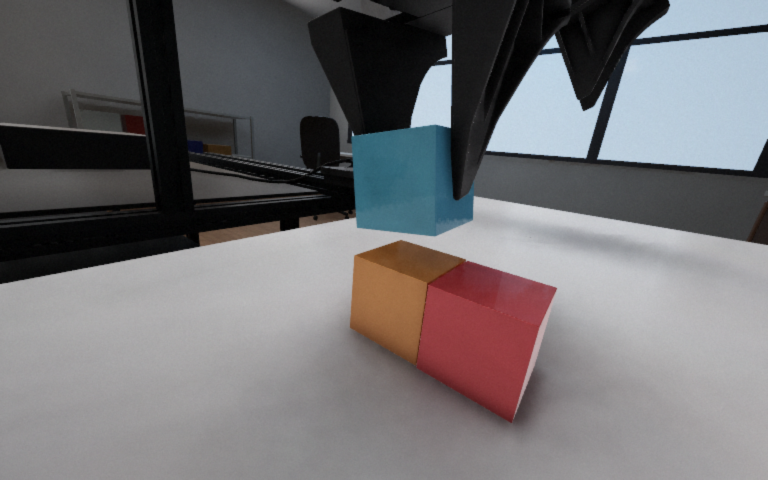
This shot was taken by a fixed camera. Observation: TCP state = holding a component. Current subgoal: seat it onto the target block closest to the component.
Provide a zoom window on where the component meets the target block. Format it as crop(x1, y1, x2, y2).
crop(320, 80, 570, 330)
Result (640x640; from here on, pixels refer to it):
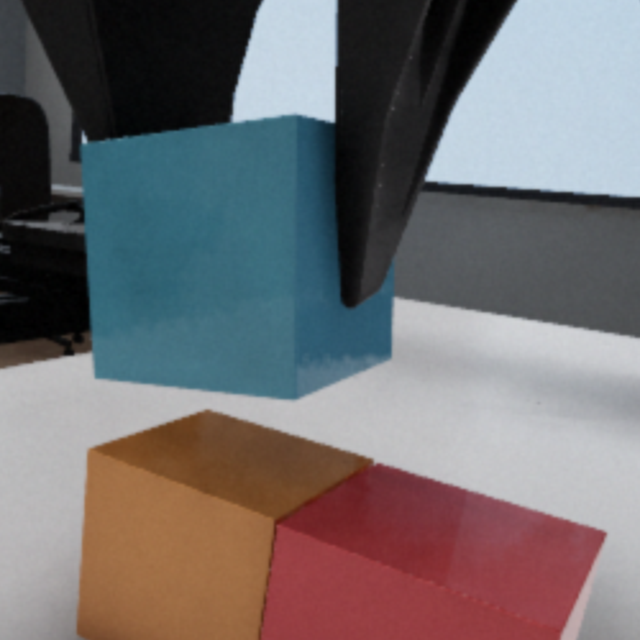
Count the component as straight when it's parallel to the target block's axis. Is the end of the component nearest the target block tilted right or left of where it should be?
right
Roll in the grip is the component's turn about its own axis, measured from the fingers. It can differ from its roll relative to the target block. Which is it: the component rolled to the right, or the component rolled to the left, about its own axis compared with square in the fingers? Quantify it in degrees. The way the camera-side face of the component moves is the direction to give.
0°
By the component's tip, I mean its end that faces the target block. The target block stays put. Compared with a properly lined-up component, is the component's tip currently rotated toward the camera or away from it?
The tip is rotated 3° toward the camera.
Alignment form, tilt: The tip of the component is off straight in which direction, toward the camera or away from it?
The tip is off straight by 3° toward the camera.
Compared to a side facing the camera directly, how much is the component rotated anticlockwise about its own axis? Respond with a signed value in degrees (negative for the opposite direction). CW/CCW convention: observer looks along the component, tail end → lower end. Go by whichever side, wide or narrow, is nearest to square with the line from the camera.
-30
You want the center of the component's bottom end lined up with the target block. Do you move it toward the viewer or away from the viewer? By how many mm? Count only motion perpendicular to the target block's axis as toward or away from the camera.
toward, 0.1 mm
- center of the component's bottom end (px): [246, 369]
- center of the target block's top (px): [235, 453]
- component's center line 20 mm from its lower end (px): [245, 258]
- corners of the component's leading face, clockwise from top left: [93, 379], [214, 347], [392, 360], [295, 401]
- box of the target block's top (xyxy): [84, 408, 376, 520]
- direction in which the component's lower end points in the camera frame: [0.04, 0.97, 0.23]
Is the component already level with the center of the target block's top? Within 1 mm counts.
no
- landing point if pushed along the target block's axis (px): [236, 453]
